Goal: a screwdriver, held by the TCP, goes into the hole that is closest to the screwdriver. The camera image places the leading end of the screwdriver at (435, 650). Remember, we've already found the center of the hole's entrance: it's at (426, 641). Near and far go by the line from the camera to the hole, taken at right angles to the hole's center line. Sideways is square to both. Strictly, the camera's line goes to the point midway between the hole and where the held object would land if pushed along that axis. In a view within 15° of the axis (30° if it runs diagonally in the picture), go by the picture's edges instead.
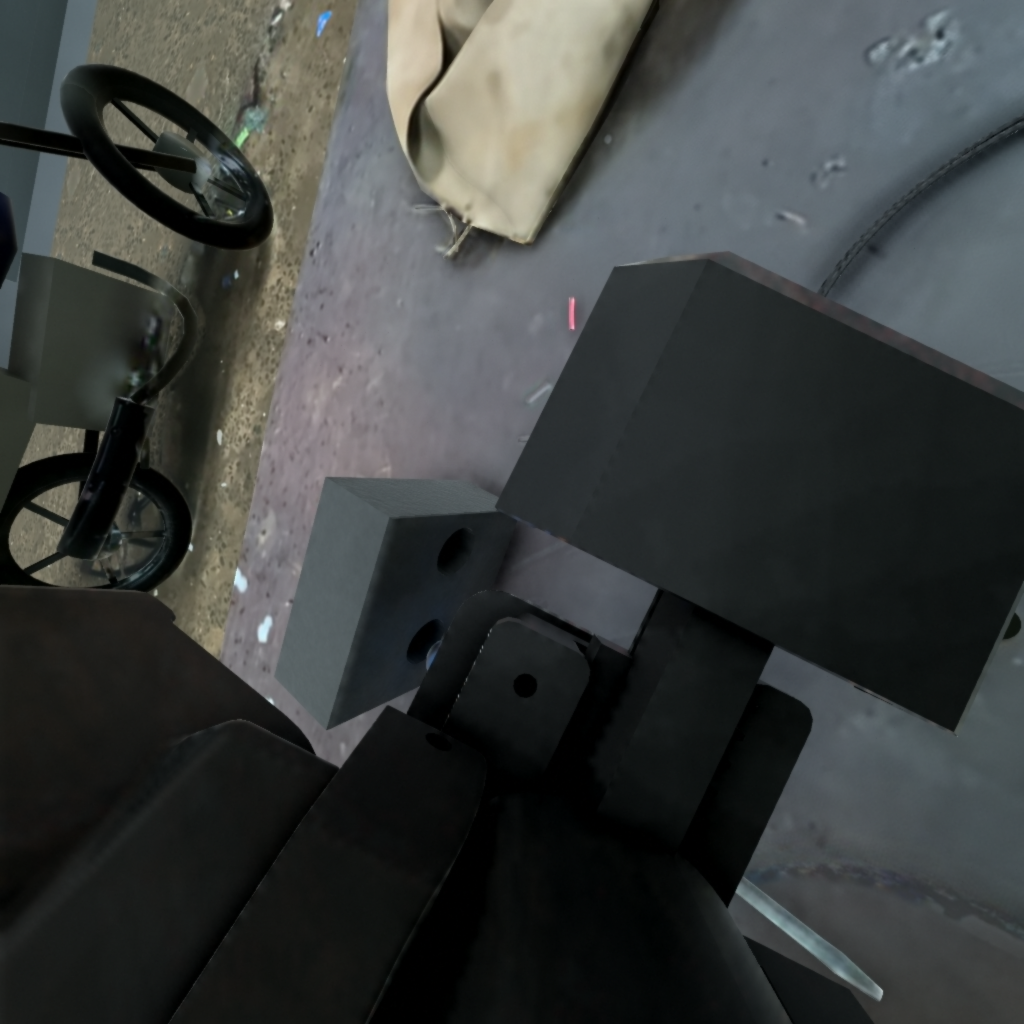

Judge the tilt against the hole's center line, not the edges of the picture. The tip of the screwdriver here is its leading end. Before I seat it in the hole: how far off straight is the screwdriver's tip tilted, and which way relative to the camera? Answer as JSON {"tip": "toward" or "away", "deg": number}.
{"tip": "away", "deg": 4}
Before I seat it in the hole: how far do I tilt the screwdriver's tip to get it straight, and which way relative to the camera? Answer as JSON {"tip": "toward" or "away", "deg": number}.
{"tip": "toward", "deg": 4}
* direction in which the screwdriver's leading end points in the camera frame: [-0.75, -0.39, 0.53]
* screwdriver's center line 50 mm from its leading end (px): (547, 739)
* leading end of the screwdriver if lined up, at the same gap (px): (436, 649)
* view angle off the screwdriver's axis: 59°
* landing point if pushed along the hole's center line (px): (425, 642)
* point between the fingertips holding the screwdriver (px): (521, 732)
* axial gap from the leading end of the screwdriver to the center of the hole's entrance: 5.2 mm
